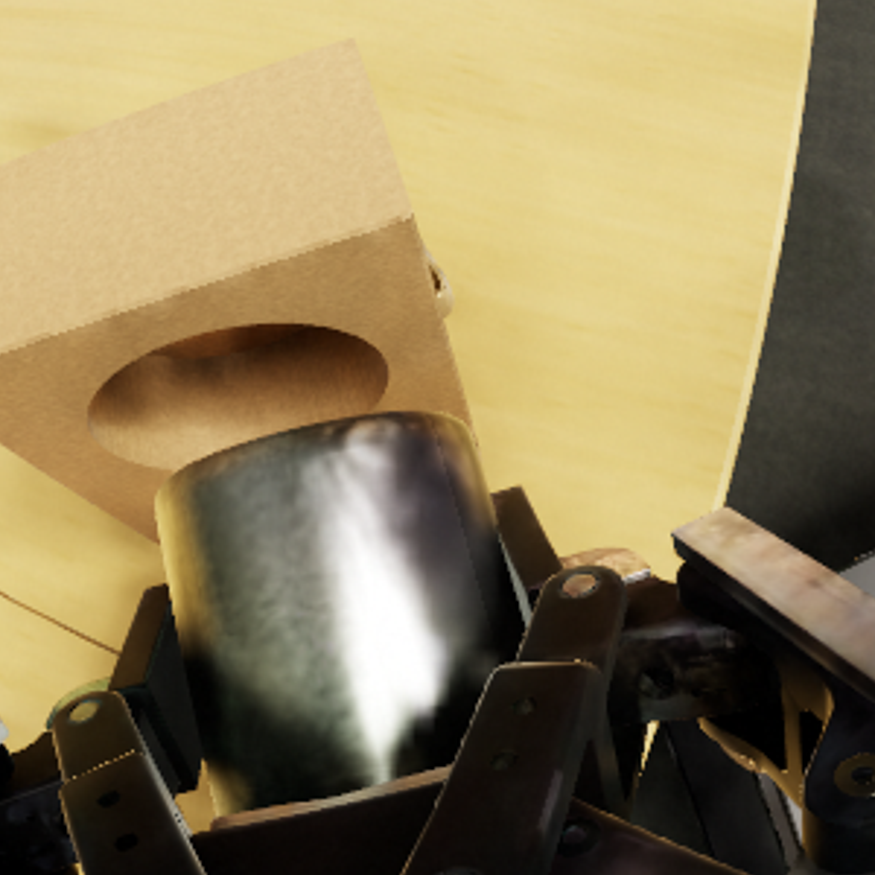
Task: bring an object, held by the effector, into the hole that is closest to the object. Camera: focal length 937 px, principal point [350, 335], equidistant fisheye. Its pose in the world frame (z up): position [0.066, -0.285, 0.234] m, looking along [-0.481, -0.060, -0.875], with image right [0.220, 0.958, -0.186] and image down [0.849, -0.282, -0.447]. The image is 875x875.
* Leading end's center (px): [310, 458]
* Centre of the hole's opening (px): [240, 406]
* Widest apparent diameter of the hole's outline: 305 px
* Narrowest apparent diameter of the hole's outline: 138 px
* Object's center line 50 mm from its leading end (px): [378, 736]
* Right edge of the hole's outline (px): [392, 375]
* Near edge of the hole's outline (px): [219, 329]
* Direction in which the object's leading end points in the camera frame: [-0.23, -0.92, 0.31]
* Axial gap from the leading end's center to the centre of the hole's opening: 17.7 mm
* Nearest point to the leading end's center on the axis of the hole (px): [256, 490]
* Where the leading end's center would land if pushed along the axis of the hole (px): [291, 371]
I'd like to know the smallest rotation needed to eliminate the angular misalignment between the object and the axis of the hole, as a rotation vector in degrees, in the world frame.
[0, -11, 1]
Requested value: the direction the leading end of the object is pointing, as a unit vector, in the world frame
[-0.98, 0.02, 0.18]
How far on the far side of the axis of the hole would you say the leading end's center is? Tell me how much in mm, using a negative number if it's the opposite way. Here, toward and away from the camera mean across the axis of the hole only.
-10.4
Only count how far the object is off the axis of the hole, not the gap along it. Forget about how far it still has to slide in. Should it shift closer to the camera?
No
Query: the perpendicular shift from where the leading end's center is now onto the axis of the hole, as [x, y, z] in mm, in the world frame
[0.0, -12.5, -8.3]
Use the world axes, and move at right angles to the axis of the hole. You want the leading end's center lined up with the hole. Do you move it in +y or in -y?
-y
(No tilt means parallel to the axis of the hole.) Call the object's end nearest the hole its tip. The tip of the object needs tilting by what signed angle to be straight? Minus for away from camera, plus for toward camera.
-11°
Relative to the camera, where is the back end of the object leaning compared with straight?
Away from the camera
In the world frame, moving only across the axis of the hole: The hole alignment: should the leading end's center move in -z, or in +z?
-z
